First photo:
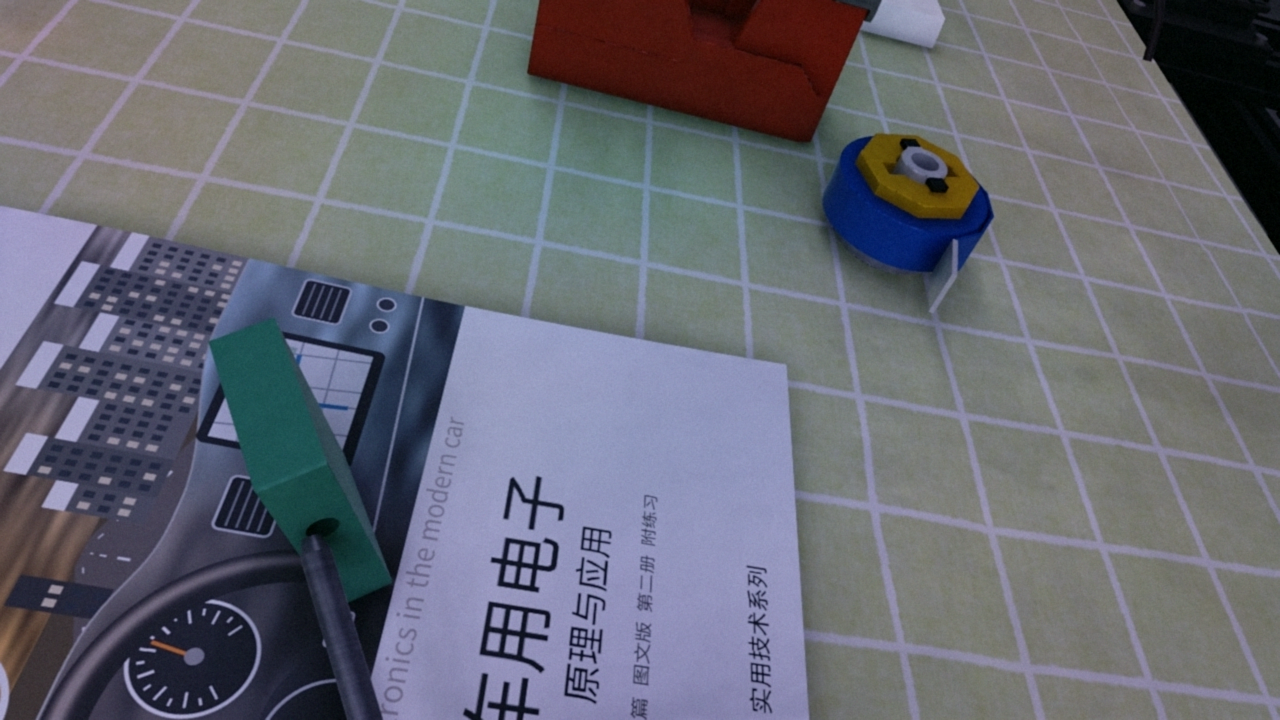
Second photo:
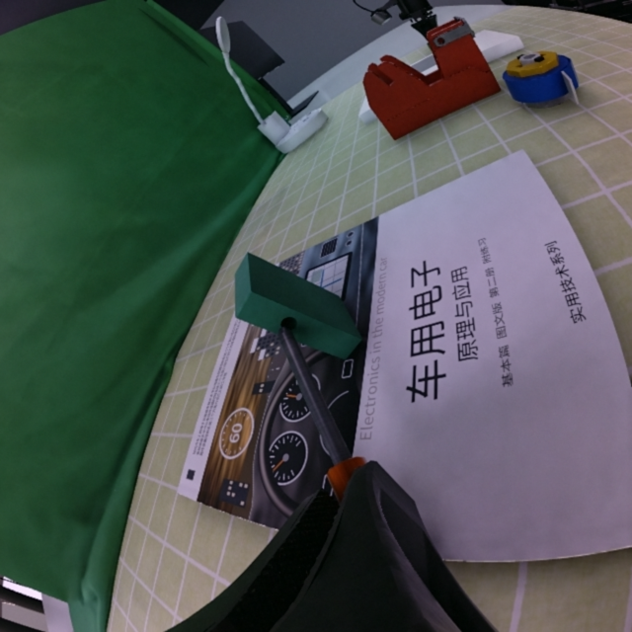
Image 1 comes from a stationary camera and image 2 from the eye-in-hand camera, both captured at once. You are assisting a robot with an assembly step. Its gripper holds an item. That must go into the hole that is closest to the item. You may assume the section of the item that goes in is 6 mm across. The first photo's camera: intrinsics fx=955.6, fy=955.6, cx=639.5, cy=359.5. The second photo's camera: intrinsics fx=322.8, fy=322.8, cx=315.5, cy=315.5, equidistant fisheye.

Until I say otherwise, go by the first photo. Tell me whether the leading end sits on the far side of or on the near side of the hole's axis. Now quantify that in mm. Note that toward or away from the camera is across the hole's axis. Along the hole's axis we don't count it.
near side, 1.3 mm

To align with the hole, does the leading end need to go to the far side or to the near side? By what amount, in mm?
far side, 1.3 mm

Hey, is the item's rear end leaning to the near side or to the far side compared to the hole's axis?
far side

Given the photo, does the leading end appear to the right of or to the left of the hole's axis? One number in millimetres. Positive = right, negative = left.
-2.6

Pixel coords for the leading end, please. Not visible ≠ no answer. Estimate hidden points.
(311, 538)

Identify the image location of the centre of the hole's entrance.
(322, 528)

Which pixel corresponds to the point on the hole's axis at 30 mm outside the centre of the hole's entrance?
(368, 660)

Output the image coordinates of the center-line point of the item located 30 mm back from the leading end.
(355, 685)

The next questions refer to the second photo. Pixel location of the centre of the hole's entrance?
(289, 323)

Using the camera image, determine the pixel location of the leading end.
(283, 330)

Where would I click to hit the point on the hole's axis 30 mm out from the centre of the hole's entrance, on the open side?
(302, 375)

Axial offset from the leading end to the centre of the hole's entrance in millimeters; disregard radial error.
2.1 mm

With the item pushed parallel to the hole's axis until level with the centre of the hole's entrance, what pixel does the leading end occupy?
(282, 327)

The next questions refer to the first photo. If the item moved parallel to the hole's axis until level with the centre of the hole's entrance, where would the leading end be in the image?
(308, 529)
